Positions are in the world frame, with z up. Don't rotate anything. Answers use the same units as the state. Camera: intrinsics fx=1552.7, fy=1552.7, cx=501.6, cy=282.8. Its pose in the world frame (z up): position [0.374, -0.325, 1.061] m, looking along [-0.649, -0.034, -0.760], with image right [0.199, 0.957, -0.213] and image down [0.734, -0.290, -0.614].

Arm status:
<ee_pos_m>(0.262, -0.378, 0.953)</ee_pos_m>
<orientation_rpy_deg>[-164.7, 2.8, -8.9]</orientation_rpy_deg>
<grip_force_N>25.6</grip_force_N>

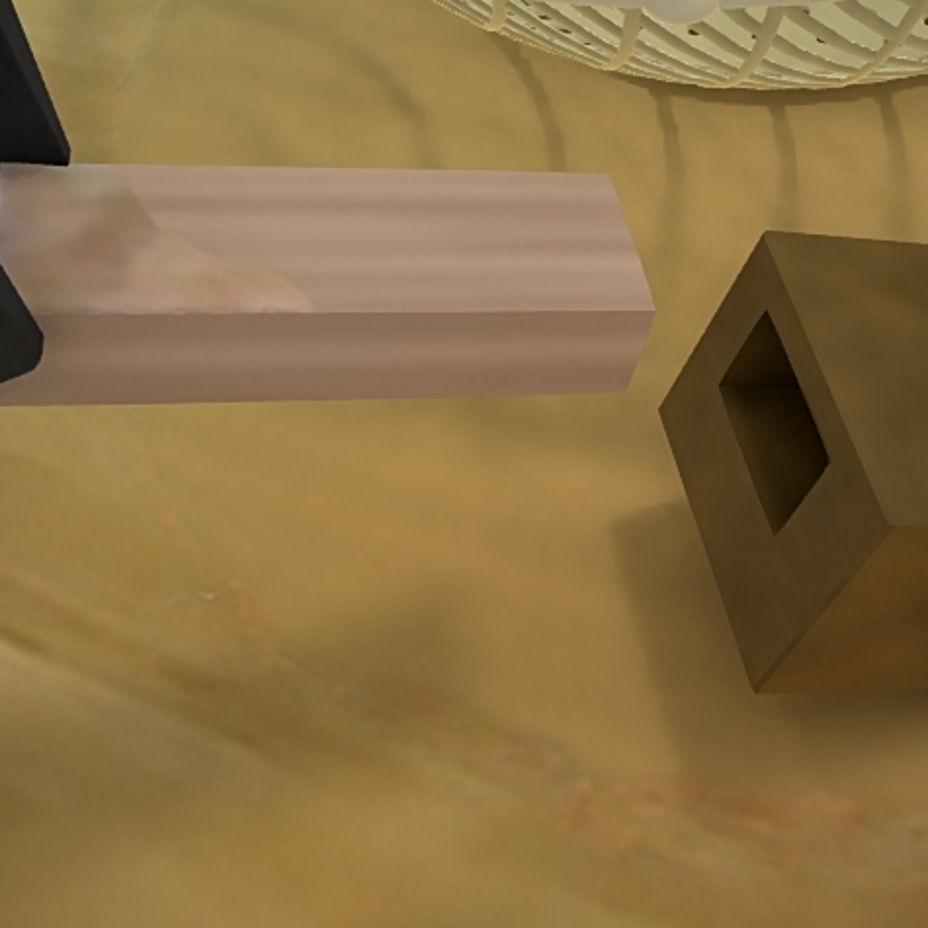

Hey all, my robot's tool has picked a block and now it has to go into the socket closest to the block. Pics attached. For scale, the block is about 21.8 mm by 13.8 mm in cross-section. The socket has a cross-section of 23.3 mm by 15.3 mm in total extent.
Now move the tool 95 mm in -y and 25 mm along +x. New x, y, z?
(0.287, -0.473, 0.953)
